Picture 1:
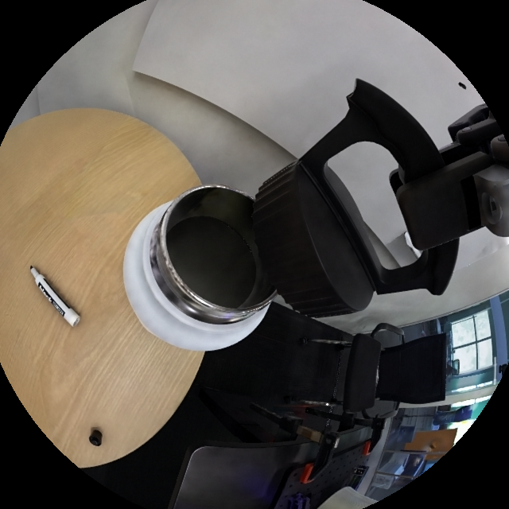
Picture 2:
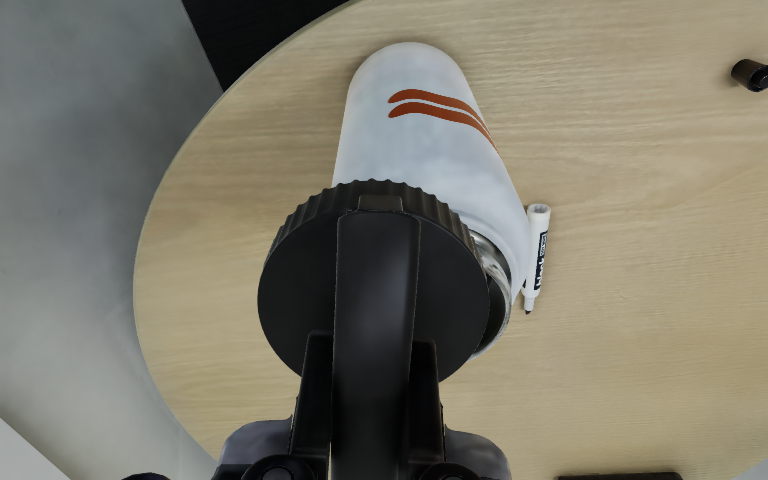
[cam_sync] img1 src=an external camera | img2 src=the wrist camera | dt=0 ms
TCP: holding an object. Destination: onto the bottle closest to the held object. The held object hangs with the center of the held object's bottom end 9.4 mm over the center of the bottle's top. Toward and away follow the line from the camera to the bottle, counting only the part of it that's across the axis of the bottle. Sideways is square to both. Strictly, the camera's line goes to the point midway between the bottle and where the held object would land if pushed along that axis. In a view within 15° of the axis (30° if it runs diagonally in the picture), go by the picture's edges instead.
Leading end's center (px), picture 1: [309, 242]
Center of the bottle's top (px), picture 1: [234, 239]
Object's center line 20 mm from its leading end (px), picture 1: [347, 227]
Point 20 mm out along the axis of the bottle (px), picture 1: [262, 213]
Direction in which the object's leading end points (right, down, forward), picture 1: [-0.63, 0.27, 0.73]
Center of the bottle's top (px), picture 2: [433, 317]
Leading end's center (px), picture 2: [374, 277]
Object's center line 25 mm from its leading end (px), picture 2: [372, 322]
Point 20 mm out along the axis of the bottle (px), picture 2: [438, 357]
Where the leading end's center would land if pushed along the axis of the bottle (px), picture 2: [375, 260]
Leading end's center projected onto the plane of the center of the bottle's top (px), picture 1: [295, 250]

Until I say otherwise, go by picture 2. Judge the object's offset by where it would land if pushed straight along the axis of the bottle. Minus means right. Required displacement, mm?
-19 mm

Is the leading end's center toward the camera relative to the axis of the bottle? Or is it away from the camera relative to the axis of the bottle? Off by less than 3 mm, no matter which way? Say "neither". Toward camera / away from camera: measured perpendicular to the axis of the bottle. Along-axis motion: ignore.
Toward

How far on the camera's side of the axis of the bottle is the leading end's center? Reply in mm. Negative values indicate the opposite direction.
28

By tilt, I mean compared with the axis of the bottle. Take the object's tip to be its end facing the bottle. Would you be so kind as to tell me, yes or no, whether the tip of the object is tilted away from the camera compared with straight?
Yes

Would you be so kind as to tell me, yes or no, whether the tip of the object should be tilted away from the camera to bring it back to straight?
No

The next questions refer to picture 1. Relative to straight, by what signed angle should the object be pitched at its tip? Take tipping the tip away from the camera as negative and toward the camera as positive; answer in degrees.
-3°

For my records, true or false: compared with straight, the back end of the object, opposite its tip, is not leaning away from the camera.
False
